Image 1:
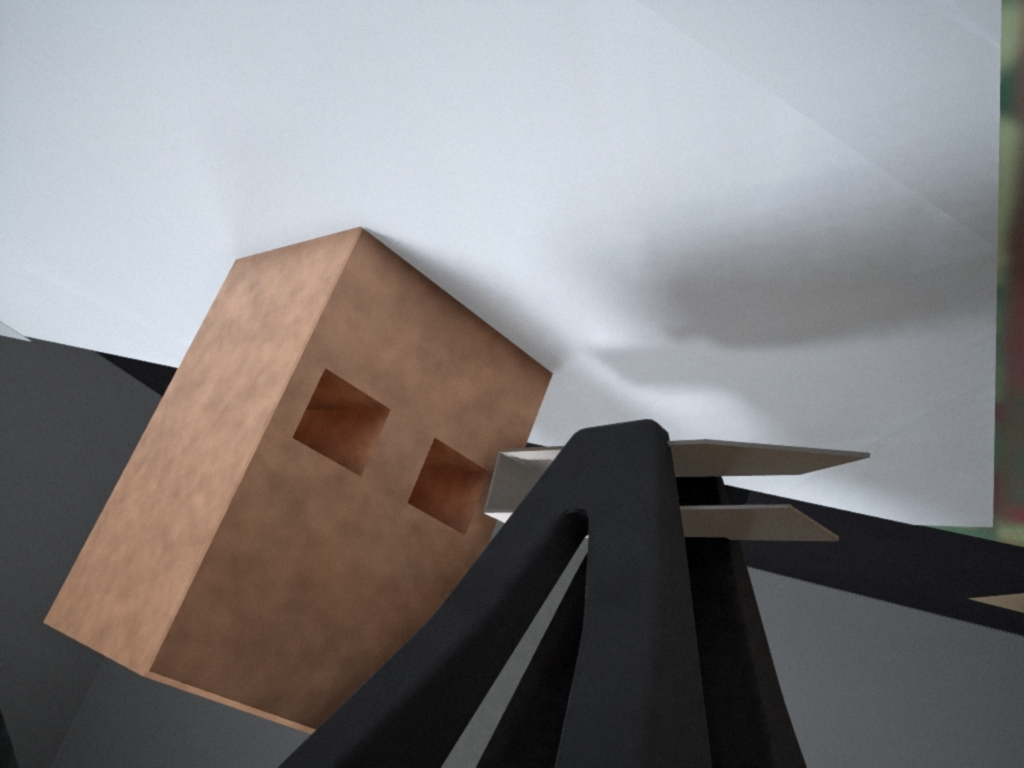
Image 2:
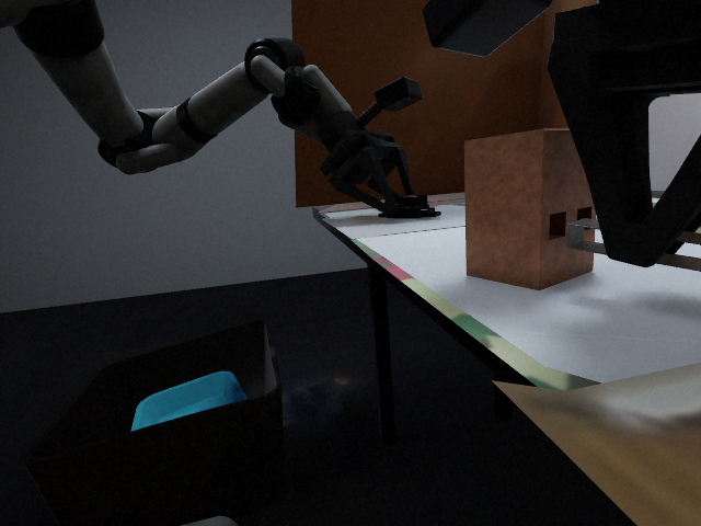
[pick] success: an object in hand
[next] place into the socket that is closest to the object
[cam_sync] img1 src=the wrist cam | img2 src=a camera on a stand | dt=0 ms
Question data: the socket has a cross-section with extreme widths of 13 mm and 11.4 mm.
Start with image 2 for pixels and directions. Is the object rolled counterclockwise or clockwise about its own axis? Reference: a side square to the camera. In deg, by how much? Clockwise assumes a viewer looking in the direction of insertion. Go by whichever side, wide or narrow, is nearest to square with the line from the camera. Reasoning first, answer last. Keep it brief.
Across its leading end, its midline runs from (574, 244) to (576, 220)
Square to the camera, that would run from (572, 245) to (578, 220)
So it's rolled about 17° counterclockwise
=> 17° counterclockwise
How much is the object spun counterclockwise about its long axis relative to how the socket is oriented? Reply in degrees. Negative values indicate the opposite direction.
5
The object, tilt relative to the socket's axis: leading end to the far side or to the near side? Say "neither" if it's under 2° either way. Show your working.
If it were straight, the object would be seen about 63° from end-on
It's seen about 64° from end-on
Its back end leans 64 - 63 = 1° to the far side, so its leading end points to the near side
=> neither
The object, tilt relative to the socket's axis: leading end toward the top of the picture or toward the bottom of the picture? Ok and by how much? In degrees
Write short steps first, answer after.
Leading end at (575, 232)
30 mm back along its center line: (659, 245)
If it were straight, that would be at (659, 239)
The difference has a component of 6.4 px toward the bottom of the picture
At about 2.81 px/mm, that's 6.4 / 2.81 = 2.3 mm
Its back end leans asin(2.3 / 30) = 4° that way, so its leading end points toward the top of the picture
=> 4° up
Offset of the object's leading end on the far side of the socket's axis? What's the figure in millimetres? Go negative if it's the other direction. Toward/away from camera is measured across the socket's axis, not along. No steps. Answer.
-4.6
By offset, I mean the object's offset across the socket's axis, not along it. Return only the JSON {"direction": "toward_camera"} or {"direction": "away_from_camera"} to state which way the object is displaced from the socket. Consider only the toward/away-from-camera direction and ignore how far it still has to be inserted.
{"direction": "toward_camera"}
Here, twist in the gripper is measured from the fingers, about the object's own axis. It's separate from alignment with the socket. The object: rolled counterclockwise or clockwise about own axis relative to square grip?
Counterclockwise
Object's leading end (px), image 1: (517, 493)
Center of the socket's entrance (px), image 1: (450, 487)
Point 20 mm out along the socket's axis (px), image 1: (534, 494)
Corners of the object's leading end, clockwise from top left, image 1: (498, 448), (549, 475), (535, 537), (482, 512)
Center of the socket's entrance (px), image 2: (557, 225)
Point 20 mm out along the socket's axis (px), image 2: (605, 228)
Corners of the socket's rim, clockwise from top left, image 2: (549, 214), (566, 211), (565, 236), (549, 240)
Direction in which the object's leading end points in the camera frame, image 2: [-0.55, -0.21, 0.81]
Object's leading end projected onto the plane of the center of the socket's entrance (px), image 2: (551, 231)
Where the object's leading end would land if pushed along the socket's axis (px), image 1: (474, 489)
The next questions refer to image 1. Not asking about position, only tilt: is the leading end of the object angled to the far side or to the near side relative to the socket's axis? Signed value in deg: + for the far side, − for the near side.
-1
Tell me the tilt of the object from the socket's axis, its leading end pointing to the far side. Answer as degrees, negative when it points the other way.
-1
